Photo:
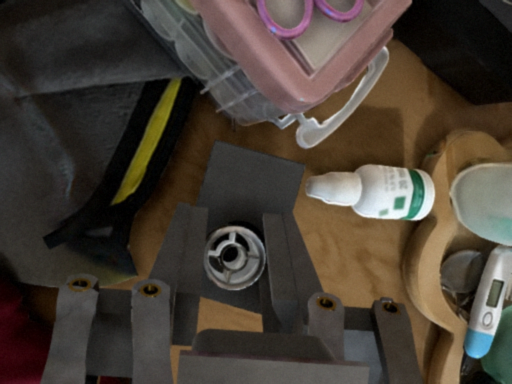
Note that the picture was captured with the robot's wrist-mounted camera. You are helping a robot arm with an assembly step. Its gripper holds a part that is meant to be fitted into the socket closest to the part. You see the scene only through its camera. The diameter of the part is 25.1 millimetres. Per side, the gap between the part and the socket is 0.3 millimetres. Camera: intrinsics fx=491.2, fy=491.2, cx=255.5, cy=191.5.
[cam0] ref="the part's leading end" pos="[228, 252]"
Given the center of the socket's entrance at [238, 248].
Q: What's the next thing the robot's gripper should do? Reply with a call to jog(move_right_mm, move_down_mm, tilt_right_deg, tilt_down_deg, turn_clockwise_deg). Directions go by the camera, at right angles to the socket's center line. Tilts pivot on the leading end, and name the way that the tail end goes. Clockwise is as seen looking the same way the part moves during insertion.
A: jog(4.1, -1.2, -10, 2, 0)
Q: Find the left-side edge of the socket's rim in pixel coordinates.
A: [210, 248]
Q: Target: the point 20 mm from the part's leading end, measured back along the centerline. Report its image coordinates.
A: [231, 255]
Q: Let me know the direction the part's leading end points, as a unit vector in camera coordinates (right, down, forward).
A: [-0.12, 0.06, 0.99]
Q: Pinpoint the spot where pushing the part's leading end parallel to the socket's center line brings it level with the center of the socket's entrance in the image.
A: [229, 251]
